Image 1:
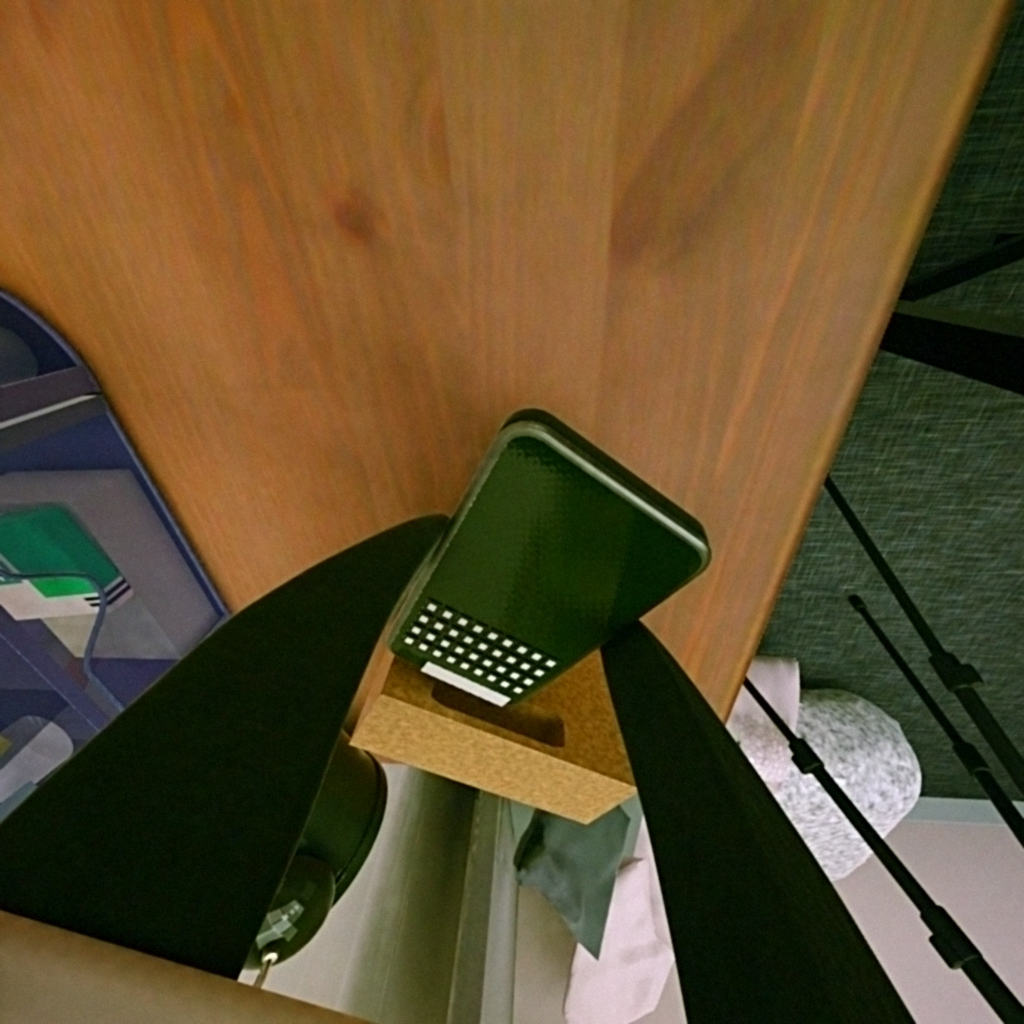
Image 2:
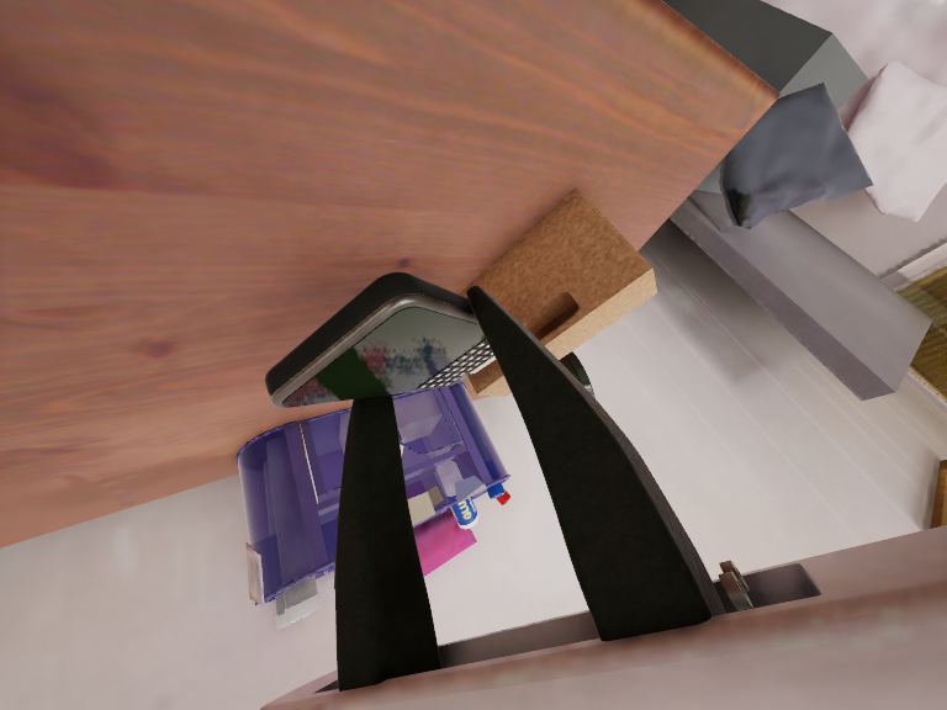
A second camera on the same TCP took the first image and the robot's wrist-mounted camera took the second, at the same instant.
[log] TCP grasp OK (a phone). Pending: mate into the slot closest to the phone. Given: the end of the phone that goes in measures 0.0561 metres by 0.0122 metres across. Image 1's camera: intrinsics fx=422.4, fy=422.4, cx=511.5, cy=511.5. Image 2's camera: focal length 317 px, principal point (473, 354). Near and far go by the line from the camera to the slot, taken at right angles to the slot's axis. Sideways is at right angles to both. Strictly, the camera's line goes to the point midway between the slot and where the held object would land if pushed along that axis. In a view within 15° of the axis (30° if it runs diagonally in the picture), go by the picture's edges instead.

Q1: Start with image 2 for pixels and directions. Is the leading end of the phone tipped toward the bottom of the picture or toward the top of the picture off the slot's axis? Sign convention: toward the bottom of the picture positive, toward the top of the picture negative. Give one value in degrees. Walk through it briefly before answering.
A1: Leading end at (486, 354)
50 mm back along its center line: (432, 351)
If it were straight, that would be at (428, 339)
The difference has a component of 10.0 px toward the bottom of the picture
At about 2.33 px/mm, that's 10.0 / 2.33 = 4.3 mm
Its tail end leans asin(4.3 / 50) = 5° that way, so its leading end points toward the top of the picture
Final answer: -5

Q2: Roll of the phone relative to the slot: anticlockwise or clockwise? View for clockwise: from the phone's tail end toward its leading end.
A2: Clockwise

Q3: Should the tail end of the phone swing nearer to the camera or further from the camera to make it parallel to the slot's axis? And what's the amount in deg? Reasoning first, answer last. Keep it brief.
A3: If it were straight, the phone would be seen about 31° from end-on
It's seen about 27° from end-on
Its tail end leans 31 - 27 = 4° nearer to the camera, so its leading end points further from the camera
Final answer: 4° further

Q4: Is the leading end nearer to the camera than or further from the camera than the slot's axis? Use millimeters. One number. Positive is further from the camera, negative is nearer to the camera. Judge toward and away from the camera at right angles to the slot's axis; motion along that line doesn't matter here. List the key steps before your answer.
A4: Image 2: leading end at (486, 354), slot at (529, 332)
Image 1: leading end at (453, 670), slot at (501, 709)
Let g be the gap along the axis, d the offset away from image 2's camera, and s the offset downward in image 2
s ≈ 19.3 mm
In image 2 it looks 16.1 mm out along the axis: 0.43 g + 0.9 d - 0.11 s = 16.1
In image 1 it looks -3.8 mm out along the axis: 0.64 g + 0.27 d - 0.72 s = -3.8
Solving: g = 9.1 mm, d = 15.9 mm
Final answer: 15.9
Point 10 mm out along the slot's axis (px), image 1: (513, 696)
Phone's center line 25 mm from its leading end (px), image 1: (480, 638)
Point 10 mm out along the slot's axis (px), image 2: (522, 329)
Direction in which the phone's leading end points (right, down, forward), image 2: [0.49, 0.02, 0.87]
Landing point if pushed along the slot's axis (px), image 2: (493, 356)
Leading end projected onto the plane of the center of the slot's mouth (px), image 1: (444, 682)

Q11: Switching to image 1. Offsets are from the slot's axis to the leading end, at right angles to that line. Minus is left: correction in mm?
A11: 23.2 mm

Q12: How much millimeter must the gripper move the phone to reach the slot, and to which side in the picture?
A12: 23.2 mm to the right
